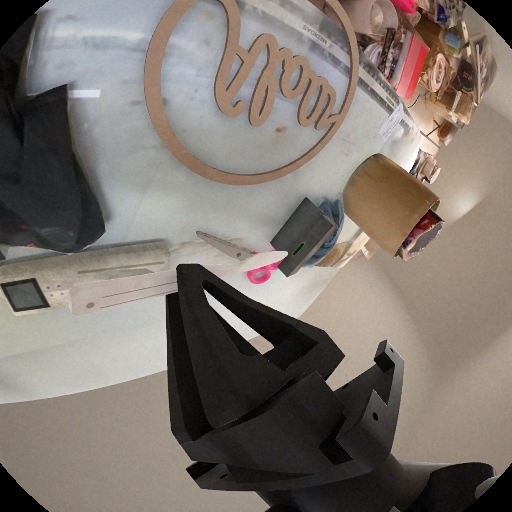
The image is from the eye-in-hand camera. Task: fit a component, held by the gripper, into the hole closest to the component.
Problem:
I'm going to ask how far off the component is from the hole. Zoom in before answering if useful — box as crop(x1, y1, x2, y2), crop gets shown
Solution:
crop(230, 210, 330, 310)
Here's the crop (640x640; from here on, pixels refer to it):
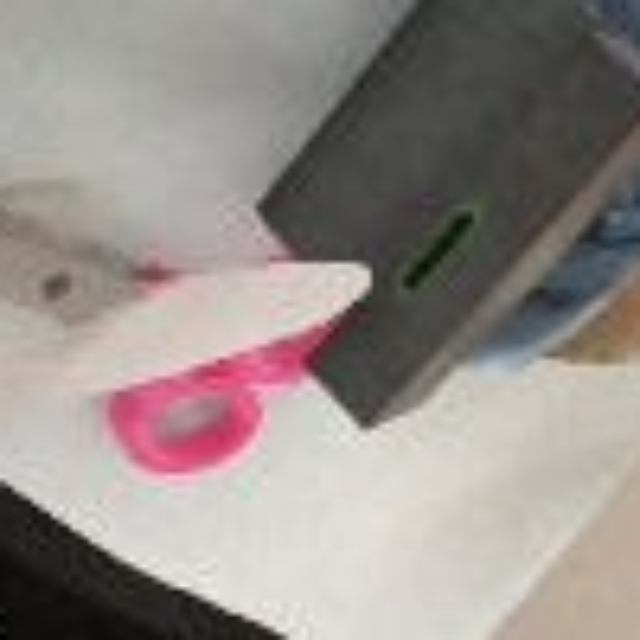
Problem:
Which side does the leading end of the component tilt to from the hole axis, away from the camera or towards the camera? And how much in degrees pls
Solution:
0°
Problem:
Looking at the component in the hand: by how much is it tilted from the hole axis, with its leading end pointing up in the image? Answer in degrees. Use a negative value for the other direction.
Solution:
-1
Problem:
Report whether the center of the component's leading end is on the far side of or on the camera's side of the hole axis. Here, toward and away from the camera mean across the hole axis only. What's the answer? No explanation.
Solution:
Far side
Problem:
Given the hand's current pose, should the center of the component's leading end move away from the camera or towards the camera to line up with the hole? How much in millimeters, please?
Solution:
Towards, 10.0 mm
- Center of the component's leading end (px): [361, 290]
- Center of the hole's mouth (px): [438, 252]
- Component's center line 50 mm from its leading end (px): [203, 323]
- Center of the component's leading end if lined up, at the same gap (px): [414, 256]
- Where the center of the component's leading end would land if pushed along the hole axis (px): [386, 284]
